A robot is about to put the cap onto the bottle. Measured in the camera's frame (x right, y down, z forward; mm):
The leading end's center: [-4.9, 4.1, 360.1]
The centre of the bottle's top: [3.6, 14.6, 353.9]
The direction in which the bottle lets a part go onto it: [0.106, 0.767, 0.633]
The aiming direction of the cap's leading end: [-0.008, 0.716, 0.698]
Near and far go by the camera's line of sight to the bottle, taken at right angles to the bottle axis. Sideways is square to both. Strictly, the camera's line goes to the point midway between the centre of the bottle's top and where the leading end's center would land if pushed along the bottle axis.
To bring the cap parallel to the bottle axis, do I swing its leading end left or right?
Right
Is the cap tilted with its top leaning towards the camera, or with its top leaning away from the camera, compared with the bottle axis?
Towards
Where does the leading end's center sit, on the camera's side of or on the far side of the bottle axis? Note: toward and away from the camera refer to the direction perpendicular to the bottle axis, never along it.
Far side
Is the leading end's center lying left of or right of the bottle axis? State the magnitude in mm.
7 mm left
